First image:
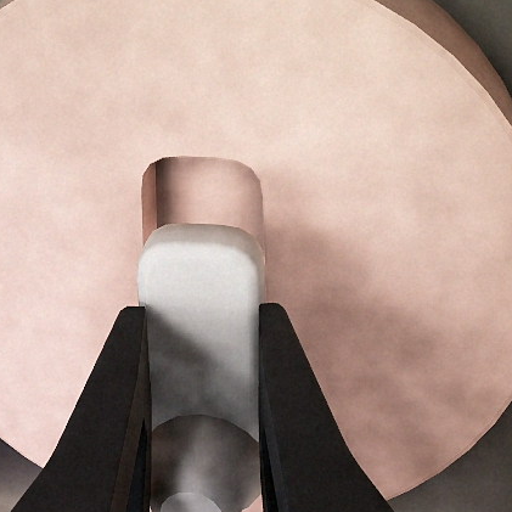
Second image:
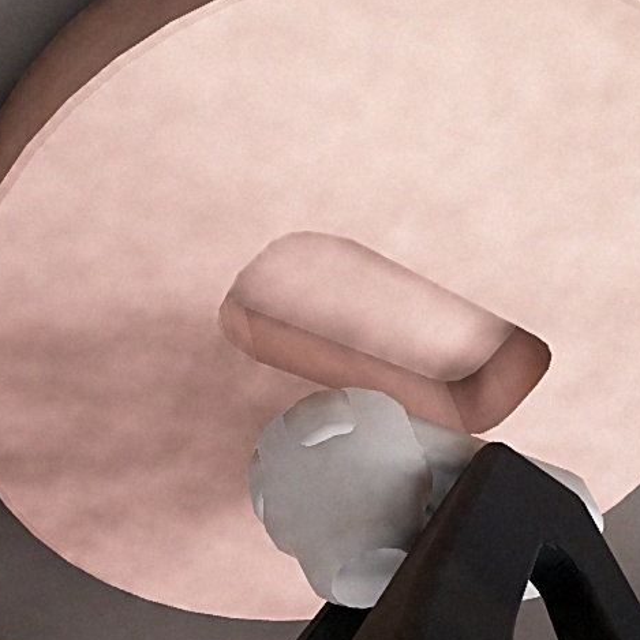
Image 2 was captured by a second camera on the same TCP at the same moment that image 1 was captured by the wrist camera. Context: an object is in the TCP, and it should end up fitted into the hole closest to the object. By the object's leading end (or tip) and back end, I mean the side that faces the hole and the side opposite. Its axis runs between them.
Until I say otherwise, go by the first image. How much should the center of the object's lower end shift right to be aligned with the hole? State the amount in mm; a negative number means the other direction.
-3.4
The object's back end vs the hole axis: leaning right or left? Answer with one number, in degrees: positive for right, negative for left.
-0.6
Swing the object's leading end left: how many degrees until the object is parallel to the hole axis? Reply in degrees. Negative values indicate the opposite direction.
0.6
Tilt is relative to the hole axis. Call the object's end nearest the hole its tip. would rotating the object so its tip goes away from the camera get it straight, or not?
no
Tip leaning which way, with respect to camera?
Away from the camera.
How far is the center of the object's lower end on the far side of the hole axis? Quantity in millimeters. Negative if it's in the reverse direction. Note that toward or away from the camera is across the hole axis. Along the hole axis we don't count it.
-2.2
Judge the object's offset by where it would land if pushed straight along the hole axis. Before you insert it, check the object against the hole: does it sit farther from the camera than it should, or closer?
Closer
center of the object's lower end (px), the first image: x=209, y=358
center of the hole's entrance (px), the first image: x=204, y=290
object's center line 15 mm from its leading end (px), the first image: x=192, y=420
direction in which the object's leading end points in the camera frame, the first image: [0.16, -0.50, 0.85]
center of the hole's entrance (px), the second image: x=392, y=340
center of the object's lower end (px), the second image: x=421, y=473
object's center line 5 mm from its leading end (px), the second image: x=434, y=505
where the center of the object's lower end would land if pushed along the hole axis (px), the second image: x=382, y=363
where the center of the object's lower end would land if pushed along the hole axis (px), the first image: x=227, y=285
